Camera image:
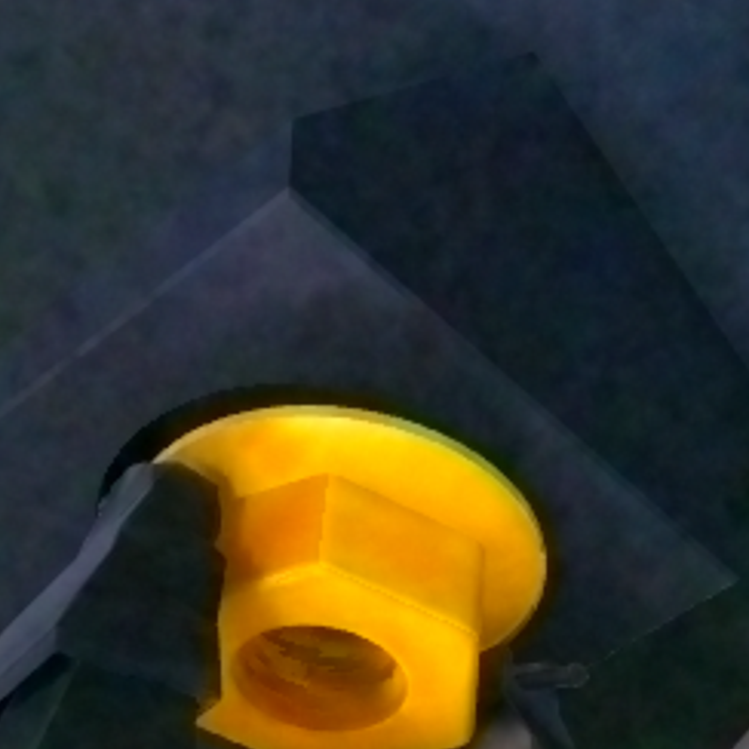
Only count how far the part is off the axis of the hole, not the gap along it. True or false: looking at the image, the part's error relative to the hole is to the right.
True
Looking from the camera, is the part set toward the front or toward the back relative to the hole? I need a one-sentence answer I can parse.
It is set toward the front.
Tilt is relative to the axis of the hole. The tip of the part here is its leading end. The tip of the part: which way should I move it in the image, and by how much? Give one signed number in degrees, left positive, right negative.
5°
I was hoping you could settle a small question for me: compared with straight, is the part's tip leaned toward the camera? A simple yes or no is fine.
Yes
